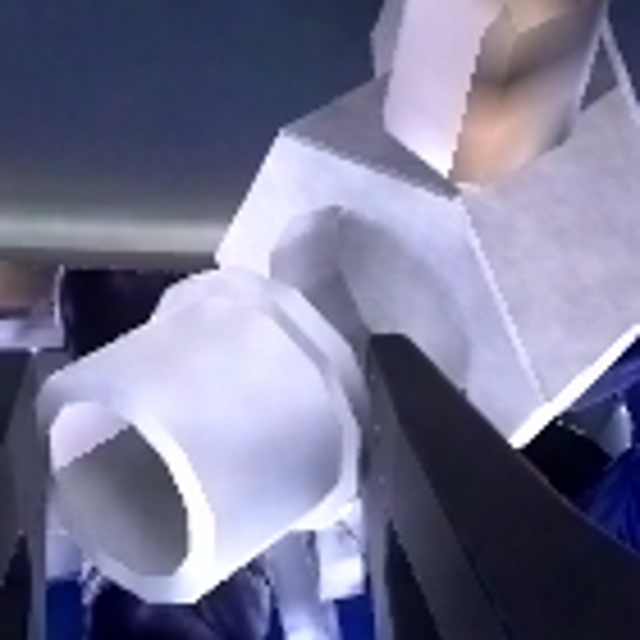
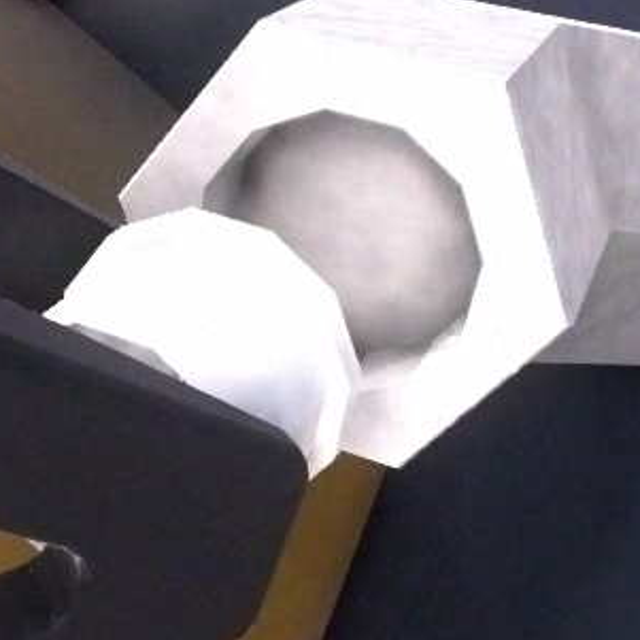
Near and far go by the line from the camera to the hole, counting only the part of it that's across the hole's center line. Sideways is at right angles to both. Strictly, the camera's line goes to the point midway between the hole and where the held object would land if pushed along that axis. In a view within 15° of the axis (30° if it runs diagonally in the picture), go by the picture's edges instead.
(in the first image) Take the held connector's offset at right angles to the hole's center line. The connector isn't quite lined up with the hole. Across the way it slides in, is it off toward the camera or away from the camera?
toward

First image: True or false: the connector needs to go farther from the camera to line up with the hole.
True

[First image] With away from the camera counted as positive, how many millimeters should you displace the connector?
5.3 mm

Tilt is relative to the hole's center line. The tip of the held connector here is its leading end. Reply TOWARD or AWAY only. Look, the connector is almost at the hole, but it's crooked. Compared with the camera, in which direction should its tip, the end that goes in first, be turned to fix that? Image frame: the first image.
TOWARD

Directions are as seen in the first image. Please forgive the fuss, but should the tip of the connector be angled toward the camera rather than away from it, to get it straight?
Yes

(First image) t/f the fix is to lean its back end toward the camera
false
